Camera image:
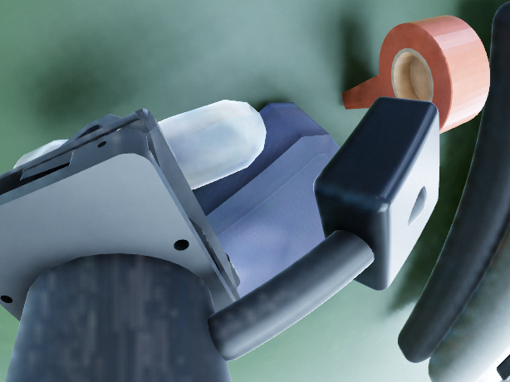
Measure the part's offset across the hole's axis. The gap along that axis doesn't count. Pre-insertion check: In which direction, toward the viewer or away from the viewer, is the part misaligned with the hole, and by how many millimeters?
Toward the viewer, 5.1 mm
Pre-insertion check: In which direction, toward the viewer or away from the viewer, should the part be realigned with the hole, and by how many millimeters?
Away from the viewer, 5.1 mm
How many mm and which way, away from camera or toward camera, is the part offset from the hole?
5.1 mm toward the camera.
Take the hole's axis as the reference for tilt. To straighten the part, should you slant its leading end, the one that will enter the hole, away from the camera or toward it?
away
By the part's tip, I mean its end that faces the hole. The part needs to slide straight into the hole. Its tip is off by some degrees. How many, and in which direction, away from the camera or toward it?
10 degrees, toward the camera.
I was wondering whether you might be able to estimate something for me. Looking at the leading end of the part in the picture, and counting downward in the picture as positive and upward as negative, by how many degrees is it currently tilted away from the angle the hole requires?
-8°
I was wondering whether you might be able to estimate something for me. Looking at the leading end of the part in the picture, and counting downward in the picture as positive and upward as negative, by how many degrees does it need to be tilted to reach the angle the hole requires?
+8°
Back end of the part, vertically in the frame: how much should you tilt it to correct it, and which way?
8°, up
